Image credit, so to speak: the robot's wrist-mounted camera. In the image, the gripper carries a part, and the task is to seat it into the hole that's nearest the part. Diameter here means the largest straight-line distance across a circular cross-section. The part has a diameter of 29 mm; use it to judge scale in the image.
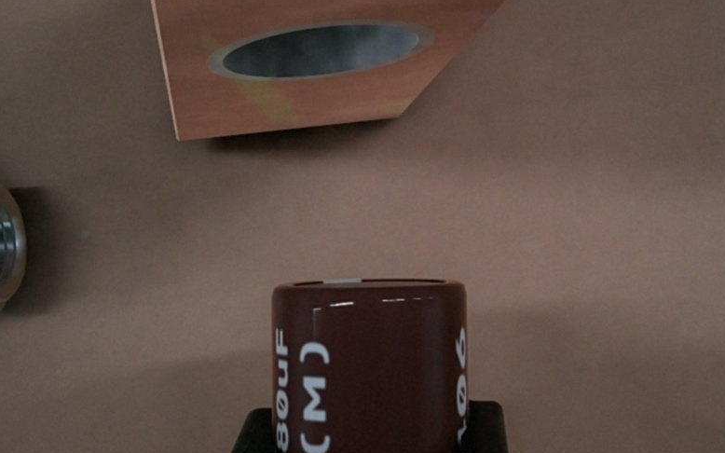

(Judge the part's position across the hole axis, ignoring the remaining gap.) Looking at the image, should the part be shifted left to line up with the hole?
Yes
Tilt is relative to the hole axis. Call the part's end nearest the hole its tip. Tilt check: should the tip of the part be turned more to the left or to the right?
left
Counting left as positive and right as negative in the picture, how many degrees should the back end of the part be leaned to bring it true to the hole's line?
-7°
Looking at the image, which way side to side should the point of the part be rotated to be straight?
Left
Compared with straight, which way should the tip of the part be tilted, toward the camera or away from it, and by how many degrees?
Away from the camera, 4°
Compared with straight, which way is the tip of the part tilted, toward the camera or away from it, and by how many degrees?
Toward the camera, 4°
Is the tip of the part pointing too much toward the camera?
Yes
